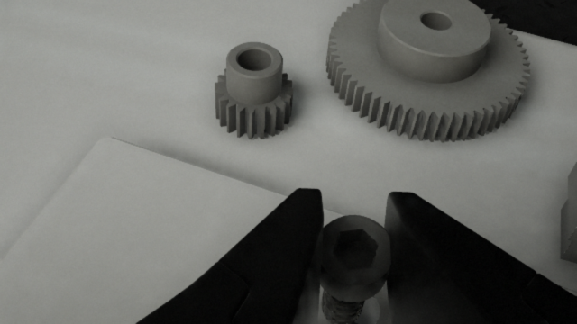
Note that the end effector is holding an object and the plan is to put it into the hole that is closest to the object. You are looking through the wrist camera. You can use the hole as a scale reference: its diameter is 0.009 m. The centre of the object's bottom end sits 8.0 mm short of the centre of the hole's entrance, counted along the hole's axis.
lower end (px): (341, 306)
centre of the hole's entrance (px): (358, 308)
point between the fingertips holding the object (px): (344, 219)
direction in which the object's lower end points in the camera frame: [-0.01, 0.51, 0.86]
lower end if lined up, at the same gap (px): (363, 289)
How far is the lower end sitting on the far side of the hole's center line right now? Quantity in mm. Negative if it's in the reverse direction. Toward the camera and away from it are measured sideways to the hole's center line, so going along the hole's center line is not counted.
-5.1
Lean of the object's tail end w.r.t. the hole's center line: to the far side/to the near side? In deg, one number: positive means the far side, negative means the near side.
-11
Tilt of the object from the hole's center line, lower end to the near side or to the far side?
far side
